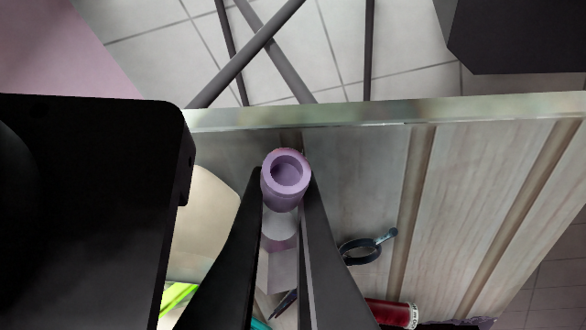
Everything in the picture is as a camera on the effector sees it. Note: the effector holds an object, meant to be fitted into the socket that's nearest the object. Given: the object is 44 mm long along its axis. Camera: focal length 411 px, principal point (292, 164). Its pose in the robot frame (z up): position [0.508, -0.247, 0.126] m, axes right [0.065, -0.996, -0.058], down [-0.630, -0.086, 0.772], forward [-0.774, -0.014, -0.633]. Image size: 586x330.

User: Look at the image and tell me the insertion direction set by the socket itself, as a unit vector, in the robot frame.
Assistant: [-1.00, 0.00, 0.00]

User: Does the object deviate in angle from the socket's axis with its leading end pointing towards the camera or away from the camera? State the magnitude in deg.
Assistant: away, 26°

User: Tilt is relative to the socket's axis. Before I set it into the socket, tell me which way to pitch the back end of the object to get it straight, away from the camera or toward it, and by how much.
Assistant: Away from the camera by 26°

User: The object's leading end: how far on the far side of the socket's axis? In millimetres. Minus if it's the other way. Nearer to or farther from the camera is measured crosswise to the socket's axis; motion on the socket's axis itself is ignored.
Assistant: 2

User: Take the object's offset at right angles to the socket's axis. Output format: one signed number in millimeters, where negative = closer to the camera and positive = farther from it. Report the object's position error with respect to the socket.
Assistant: 2

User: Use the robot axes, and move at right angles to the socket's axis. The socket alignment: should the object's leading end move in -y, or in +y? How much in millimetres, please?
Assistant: 0 mm

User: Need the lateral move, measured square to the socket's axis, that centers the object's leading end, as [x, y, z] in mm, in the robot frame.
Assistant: [0.0, 0.1, 1.5]

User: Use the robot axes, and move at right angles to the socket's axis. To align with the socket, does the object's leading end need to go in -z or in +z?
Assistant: +z
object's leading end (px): (280, 195)
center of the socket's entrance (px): (278, 223)
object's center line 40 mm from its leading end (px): (286, 172)
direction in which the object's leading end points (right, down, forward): [-0.06, 0.22, 0.97]
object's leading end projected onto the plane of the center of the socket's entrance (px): (278, 220)
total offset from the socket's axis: 2 mm
